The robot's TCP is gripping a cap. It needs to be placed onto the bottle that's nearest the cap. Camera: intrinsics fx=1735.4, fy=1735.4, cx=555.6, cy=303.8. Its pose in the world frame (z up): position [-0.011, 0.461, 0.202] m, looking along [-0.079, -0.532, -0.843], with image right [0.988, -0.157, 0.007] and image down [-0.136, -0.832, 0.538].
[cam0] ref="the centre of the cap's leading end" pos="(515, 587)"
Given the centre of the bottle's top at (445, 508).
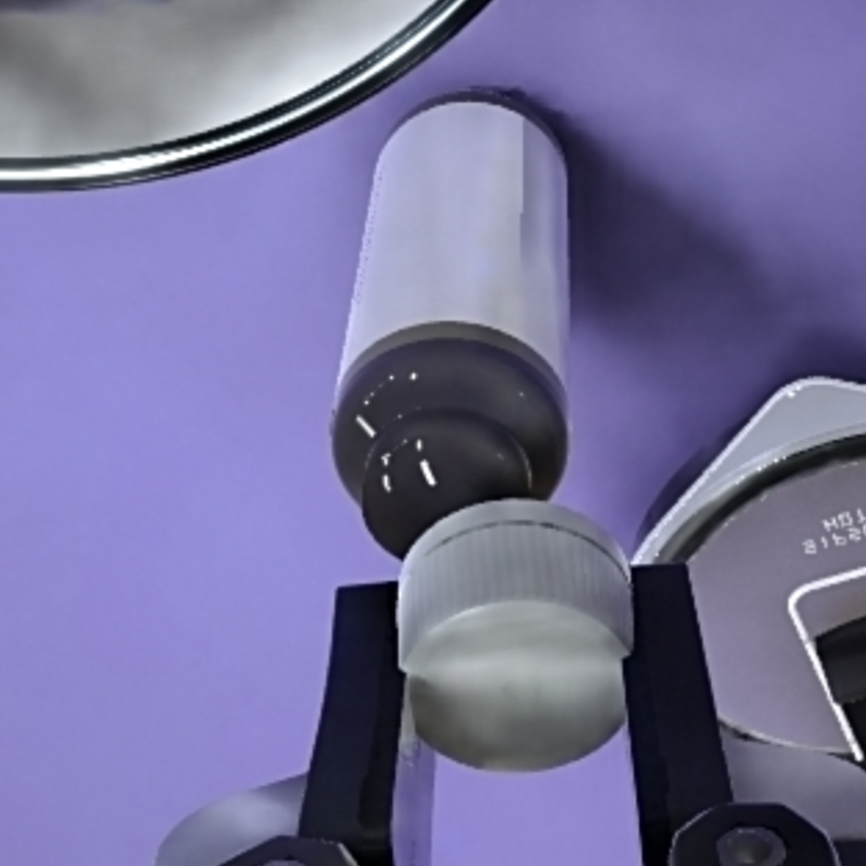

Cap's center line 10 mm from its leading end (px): (517, 663)
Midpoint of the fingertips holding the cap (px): (523, 661)
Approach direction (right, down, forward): [-0.01, -0.54, 0.84]
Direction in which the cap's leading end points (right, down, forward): [-0.04, -0.54, 0.84]
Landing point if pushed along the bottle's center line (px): (516, 538)
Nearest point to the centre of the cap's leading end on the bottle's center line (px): (442, 556)
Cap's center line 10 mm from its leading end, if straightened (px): (513, 664)

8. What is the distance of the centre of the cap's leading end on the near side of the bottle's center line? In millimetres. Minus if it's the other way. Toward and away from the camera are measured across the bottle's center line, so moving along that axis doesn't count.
-3

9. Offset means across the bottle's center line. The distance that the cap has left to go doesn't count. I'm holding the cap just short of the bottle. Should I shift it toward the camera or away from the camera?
I should shift it toward the camera.

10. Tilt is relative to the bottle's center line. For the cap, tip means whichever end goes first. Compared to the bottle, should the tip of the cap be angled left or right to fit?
Right.

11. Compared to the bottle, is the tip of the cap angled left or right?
Left.

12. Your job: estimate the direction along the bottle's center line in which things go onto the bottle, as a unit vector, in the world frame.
[0.00, 0.00, -1.00]

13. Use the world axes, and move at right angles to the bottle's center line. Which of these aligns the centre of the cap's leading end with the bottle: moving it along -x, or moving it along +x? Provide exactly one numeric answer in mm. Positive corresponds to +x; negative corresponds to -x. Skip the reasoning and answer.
-6

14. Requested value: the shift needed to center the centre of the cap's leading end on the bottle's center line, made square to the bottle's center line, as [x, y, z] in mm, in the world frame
[-6.0, 4.8, 0.0]
